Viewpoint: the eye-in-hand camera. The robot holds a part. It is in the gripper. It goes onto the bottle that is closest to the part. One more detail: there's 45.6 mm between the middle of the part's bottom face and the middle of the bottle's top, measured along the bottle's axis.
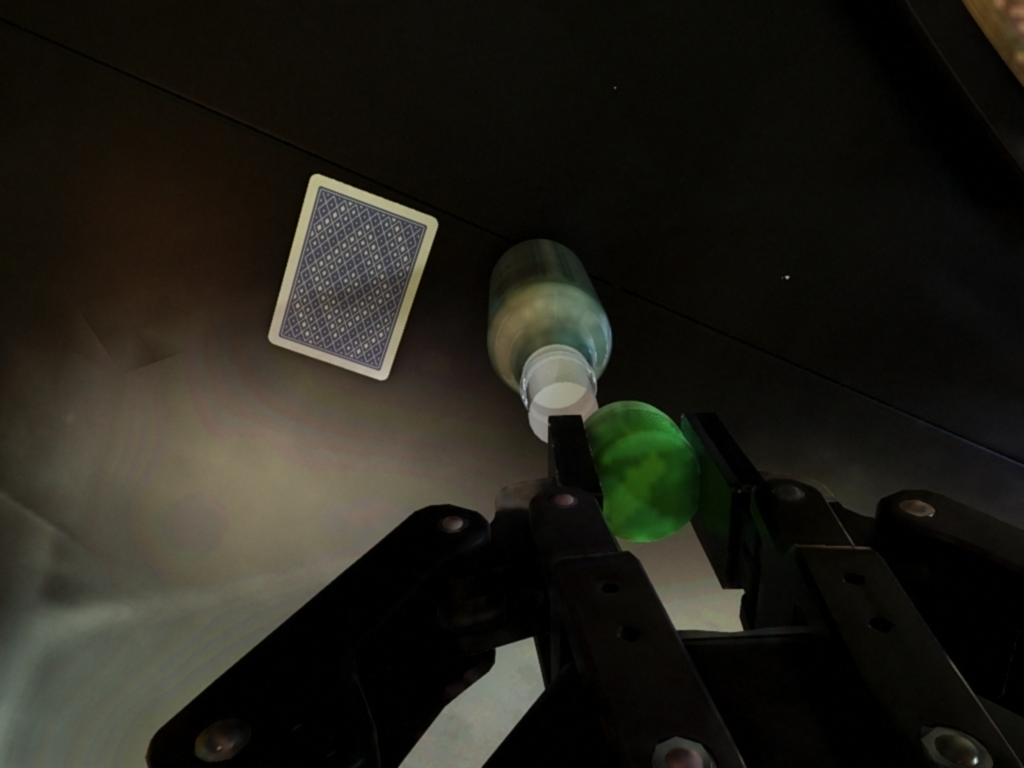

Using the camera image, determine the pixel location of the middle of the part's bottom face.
(626, 451)
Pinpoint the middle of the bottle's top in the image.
(563, 414)
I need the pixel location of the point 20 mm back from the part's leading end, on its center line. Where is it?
(642, 483)
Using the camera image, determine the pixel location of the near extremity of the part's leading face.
(613, 402)
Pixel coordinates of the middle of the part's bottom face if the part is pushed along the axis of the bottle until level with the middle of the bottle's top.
(602, 381)
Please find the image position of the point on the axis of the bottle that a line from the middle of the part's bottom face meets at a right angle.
(578, 491)
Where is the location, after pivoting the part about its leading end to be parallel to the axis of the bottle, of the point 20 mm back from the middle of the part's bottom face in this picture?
(640, 494)
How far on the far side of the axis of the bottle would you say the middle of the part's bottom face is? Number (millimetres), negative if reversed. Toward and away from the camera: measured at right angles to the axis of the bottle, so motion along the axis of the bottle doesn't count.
-7.1
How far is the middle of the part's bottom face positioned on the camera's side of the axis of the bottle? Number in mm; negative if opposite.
+7.1
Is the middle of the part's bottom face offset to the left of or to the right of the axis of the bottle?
Right
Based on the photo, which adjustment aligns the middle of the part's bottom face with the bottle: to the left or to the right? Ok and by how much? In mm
Left, 13.3 mm
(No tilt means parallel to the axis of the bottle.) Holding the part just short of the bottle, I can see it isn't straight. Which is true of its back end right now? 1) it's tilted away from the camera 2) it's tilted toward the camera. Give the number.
2
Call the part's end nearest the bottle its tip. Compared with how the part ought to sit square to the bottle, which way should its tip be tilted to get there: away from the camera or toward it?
Toward it
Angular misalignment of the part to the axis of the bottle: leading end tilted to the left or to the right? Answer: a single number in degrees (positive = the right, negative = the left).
-2.6
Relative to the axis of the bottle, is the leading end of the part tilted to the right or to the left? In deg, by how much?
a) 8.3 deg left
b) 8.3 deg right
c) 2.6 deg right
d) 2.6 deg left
d
